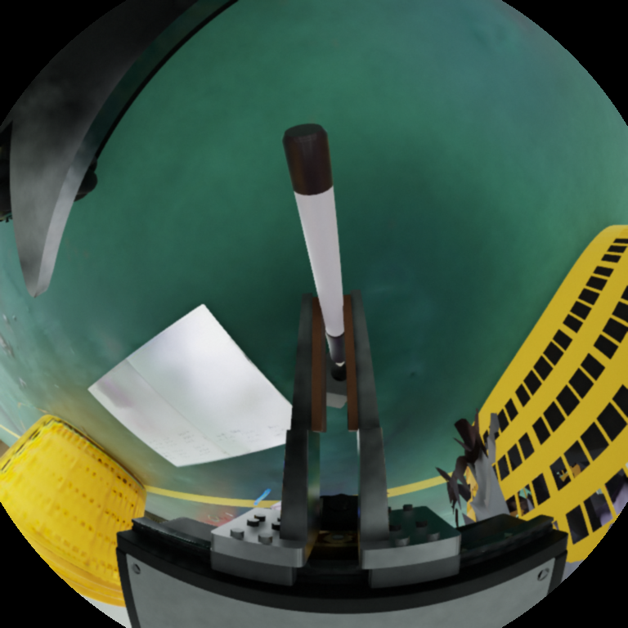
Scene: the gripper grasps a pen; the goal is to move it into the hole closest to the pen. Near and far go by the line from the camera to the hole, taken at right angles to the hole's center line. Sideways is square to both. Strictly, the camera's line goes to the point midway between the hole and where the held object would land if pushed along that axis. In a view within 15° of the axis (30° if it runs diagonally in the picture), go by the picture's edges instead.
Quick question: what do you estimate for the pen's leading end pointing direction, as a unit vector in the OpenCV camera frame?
[0.13, 0.47, 0.87]
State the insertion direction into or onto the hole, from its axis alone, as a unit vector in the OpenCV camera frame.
[0.00, 0.49, 0.87]
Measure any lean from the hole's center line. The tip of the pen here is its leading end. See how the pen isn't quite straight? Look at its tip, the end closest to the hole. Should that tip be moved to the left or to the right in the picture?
Left
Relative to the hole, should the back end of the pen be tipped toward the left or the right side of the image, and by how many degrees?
Toward the right side, 7 degrees
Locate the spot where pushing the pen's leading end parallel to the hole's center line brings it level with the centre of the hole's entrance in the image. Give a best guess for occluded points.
[340, 366]
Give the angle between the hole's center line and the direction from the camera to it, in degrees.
17
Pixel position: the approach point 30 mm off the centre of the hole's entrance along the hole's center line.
[346, 355]
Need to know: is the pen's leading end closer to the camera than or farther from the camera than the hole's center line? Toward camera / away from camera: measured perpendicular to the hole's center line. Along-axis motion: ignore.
Farther
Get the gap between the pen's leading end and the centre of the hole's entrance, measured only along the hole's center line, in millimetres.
1
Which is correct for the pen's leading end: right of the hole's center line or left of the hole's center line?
Left
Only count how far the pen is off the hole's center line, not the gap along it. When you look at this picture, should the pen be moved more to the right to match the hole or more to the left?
right
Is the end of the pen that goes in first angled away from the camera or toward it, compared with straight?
away
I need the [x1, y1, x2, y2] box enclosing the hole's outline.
[330, 362, 349, 381]
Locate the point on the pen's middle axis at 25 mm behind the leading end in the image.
[338, 353]
